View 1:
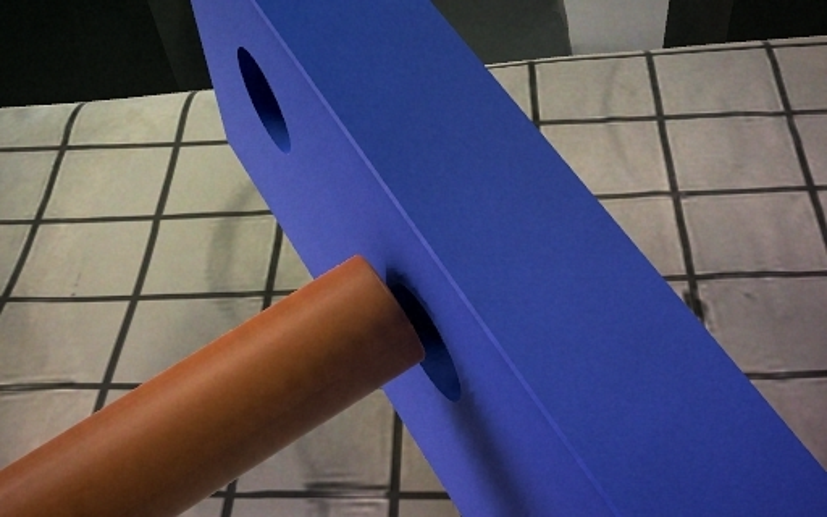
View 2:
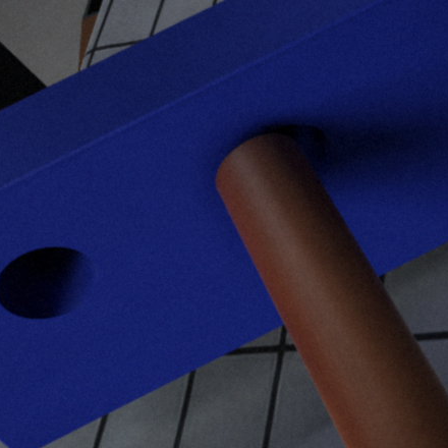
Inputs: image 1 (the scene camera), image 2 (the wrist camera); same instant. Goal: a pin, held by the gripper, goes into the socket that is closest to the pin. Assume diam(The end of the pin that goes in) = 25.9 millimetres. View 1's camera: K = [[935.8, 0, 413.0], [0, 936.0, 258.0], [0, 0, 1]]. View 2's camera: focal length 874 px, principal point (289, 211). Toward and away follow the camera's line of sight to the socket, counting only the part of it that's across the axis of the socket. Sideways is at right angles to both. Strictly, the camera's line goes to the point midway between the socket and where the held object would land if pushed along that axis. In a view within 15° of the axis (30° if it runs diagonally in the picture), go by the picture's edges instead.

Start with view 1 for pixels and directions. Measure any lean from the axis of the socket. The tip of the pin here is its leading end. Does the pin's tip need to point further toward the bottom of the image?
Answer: Yes

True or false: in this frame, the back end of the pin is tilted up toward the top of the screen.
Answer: False

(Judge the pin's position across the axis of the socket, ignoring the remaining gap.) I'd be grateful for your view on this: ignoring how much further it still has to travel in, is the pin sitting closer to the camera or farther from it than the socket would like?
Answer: closer

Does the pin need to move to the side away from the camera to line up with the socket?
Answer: Yes

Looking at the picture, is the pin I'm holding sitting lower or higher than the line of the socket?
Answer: higher

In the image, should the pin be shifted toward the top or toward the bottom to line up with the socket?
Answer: Toward the bottom

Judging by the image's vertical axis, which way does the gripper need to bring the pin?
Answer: Down

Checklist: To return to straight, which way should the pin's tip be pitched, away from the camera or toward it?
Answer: The tip should be pitched 7° away from the camera.

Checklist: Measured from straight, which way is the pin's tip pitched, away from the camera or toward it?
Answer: The tip is pitched 7° toward the camera.
